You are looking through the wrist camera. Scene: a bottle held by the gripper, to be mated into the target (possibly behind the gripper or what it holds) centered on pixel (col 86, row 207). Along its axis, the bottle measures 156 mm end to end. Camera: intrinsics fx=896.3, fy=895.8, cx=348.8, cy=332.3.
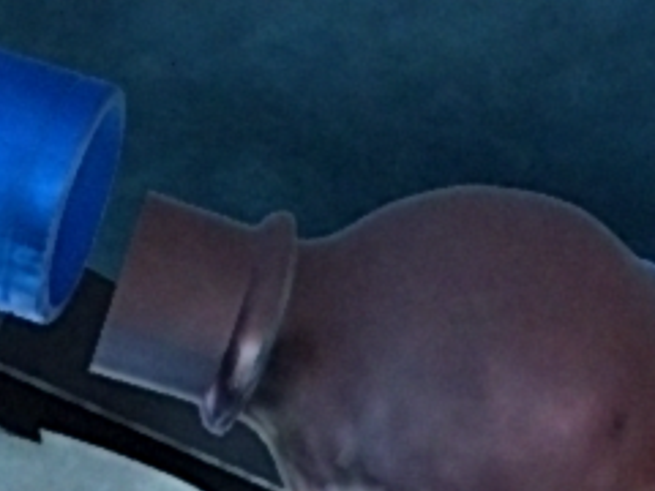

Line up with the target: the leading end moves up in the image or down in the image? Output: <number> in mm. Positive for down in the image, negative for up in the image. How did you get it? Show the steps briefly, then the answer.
Leading end at (116, 279), target at (86, 207)
Gap along the axis ≈ 4.8 mm
Pushed straight in, it lands at (80, 267)
Its miss has a component of 59.2 px down in the image
Scale that way ≈ 7.89 px/mm
Offset = 59.2 / 7.89 = 7.5 mm
Answer: -7.5

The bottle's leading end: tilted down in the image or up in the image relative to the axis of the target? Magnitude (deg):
0°

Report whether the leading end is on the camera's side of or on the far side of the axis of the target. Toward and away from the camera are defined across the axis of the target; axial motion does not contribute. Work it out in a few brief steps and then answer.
Leading end at (116, 279), target at (86, 207)
Gap along the axis ≈ 4.8 mm
Pushed straight in, it lands at (80, 267)
Its miss has a component of 13.6 px away from the camera
Scale that way ≈ 1.37 px/mm
Offset = 13.6 / 1.37 = 9.9 mm
Answer: Far side

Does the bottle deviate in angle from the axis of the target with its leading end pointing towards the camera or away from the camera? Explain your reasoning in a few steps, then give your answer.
Leading end at (116, 279)
50 mm back along its center line: (453, 390)
If it were straight, that would be at (463, 391)
The difference has a component of 8.7 px away from the camera
At about 1.92 px/mm, that's 8.7 / 1.92 = 4.5 mm
Its tail end leans asin(4.5 / 50) = 5° that way, so its leading end points towards the camera
Answer: Towards
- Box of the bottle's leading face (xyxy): [85, 189, 146, 369]
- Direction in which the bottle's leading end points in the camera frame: [-0.92, -0.31, -0.23]
